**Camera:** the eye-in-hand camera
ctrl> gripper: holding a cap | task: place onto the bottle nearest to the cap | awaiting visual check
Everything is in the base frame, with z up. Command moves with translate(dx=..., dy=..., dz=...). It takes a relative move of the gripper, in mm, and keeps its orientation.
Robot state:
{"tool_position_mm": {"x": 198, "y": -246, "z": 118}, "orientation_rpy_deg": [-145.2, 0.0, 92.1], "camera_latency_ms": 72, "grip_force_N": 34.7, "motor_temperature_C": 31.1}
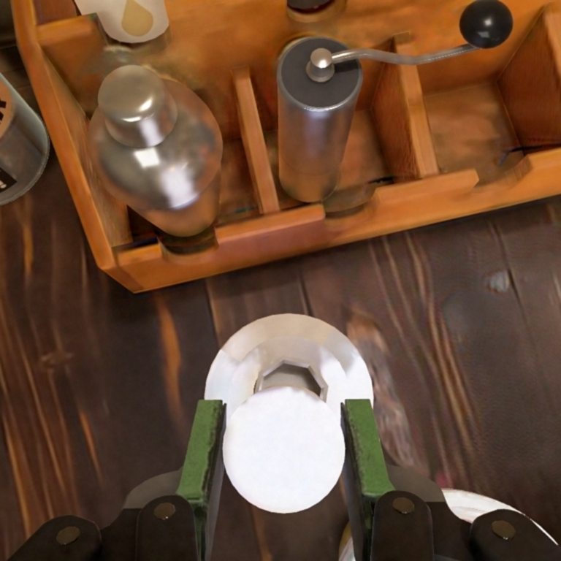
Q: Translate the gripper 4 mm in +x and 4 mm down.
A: translate(dx=4, dy=0, dz=-4)
